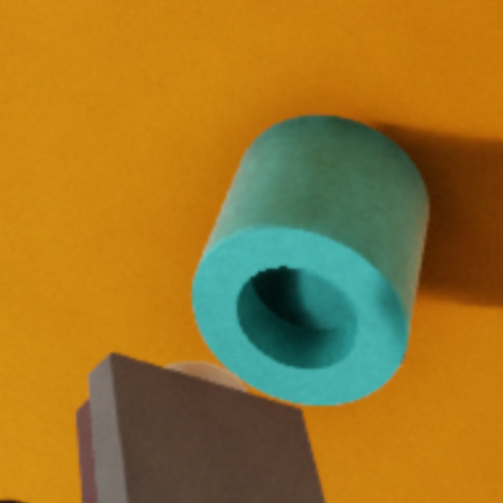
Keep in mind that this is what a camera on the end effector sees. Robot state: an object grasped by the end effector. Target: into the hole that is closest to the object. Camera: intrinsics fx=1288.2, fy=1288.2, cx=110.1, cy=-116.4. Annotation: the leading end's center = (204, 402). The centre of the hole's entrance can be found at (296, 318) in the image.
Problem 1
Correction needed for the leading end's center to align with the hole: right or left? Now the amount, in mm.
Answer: 6.5 mm right
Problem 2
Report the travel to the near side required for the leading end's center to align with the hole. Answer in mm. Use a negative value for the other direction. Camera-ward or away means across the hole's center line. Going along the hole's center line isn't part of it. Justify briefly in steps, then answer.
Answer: Leading end at (204, 402), hole at (296, 318)
Gap along the axis ≈ 21.5 mm
Pushed straight in, it lands at (251, 266)
Its miss has a component of 33.0 px to the near side
Scale that way ≈ 6.93 px/mm
Offset = 33.0 / 6.93 = 4.8 mm
Answer: -4.8
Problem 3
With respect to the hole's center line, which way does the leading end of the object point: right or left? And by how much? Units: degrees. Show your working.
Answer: Leading end at (204, 402)
10 mm back along its center line: (176, 478)
If it were straight, that would be at (177, 479)
The difference has a component of 1.3 px left
At about 11.12 px/mm, that's 1.3 / 11.12 = 0.1 mm
Its tail end leans asin(0.1 / 10) = 1° that way, so its leading end points right
Answer: 1 deg right
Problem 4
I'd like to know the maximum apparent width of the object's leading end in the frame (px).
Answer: 124
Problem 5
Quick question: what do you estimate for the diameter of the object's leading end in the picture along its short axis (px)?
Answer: 90
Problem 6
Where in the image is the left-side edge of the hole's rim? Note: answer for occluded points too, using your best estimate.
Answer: (237, 296)
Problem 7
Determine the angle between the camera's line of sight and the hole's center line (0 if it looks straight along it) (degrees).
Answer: 41
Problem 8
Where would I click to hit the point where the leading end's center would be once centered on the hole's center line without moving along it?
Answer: (256, 461)
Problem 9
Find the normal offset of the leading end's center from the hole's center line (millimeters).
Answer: 8.0
